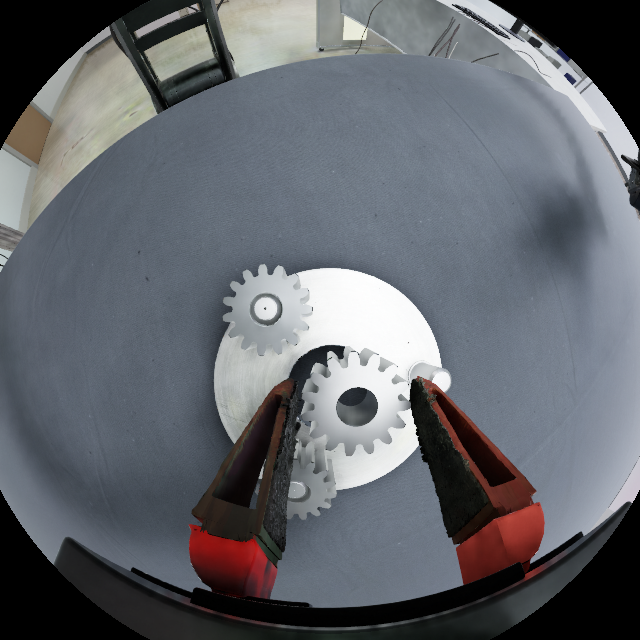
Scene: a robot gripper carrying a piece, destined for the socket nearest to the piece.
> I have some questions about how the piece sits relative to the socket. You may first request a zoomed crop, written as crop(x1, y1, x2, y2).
crop(230, 280, 410, 460)
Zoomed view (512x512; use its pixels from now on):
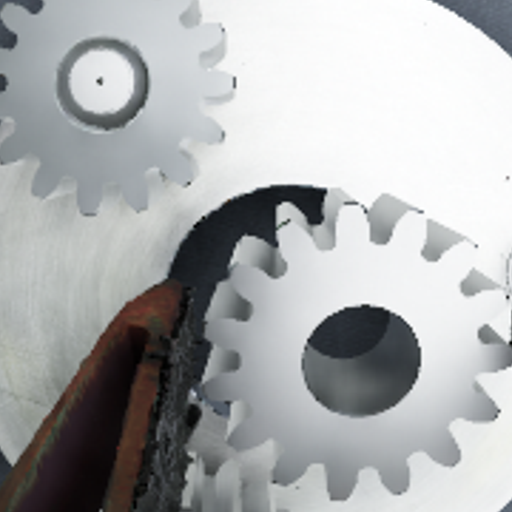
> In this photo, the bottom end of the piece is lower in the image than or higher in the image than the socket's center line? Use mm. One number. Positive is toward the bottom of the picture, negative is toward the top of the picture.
-5.1
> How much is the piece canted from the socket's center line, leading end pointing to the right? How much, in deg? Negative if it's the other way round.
4
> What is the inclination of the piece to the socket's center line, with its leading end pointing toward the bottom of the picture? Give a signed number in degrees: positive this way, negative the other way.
-1
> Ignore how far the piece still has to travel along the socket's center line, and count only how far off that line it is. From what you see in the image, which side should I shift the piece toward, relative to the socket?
The left
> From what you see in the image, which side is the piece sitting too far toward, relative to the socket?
The right
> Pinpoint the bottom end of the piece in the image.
[344, 315]
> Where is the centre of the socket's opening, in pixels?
[290, 313]
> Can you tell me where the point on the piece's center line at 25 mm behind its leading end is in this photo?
[361, 361]
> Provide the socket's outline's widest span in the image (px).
255 px
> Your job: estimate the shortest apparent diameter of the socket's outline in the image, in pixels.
243 px
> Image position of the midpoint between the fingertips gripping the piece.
[357, 340]
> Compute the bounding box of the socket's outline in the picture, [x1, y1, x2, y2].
[162, 186, 415, 430]
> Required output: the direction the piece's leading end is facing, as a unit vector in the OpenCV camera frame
[0.03, 0.03, 1.00]
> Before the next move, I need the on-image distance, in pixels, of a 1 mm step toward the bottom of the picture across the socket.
4.9
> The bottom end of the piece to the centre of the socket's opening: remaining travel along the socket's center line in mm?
Hard to tell from nearly end-on: probably 21 to 36 mm. A side view would settle it.
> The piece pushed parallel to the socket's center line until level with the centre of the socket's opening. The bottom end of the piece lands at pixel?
[325, 287]
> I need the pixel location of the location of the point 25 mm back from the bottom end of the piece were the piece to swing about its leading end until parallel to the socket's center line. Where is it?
[374, 358]
